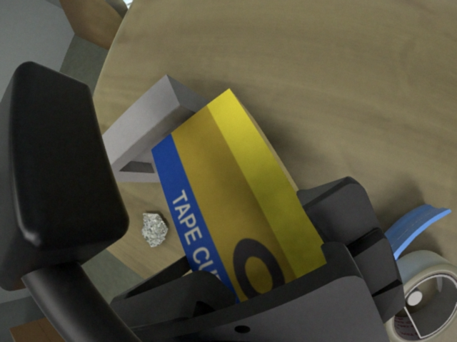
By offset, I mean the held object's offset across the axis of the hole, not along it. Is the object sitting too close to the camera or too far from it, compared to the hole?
Too close
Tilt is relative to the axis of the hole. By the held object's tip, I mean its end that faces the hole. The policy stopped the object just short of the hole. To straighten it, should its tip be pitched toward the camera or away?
Its tip should be pitched toward the camera.
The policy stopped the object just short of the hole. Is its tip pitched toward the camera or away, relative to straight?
Its tip is pitched away from the camera.
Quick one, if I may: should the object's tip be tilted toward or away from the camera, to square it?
Toward
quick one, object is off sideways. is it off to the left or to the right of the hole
to the right
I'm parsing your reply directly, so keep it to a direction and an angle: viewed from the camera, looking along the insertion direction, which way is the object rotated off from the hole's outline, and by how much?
clockwise 3.1°
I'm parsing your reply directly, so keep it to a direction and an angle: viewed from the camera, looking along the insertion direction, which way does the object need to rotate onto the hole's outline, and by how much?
counterclockwise 3.1°
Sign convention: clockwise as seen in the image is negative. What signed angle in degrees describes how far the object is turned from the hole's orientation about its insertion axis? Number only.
-3.1
